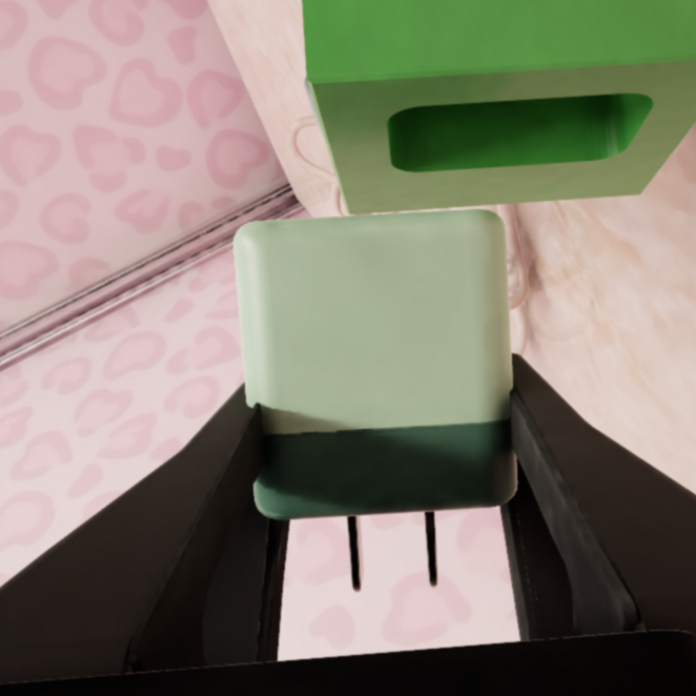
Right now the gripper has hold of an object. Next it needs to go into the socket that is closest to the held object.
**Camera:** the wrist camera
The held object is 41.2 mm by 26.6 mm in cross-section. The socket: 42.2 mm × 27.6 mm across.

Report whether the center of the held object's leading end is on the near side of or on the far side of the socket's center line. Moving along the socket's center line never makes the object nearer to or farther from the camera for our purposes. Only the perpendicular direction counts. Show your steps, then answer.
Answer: Leading end at (372, 217), socket at (515, 136)
Gap along the axis ≈ 13.2 mm
Pushed straight in, it lands at (367, 139)
Its miss has a component of 9.6 px to the near side
Scale that way ≈ 2.4 px/mm
Offset = 9.6 / 2.4 = 4.0 mm
=> near side
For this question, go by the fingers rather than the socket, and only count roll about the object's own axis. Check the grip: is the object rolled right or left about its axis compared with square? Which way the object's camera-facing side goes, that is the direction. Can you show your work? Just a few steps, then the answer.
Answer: Across its leading end, its midline runs from (247, 224) to (497, 211)
Square in the fingers, that would run from (246, 224) to (496, 211)
So it's rolled about 2° left
=> left
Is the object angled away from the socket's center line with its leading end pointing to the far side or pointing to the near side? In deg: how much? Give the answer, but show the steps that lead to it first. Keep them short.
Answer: If it were straight, the object would be seen about 72° from end-on
It's seen about 87° from end-on
Its back end leans 87 - 72 = 15° to the far side, so its leading end points to the near side
=> near side, 15 degrees
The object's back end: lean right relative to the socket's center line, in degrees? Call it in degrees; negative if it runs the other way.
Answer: -2
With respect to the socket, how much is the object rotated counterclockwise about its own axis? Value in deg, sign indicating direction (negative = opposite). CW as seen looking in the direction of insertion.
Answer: 2
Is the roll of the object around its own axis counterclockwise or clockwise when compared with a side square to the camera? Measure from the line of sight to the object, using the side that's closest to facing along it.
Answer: counterclockwise
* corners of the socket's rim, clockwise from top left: (385, 108), (662, 90), (620, 158), (392, 174)
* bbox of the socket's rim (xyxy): [385, 90, 662, 174]
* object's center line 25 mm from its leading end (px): (382, 371)
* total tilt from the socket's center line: 15 degrees
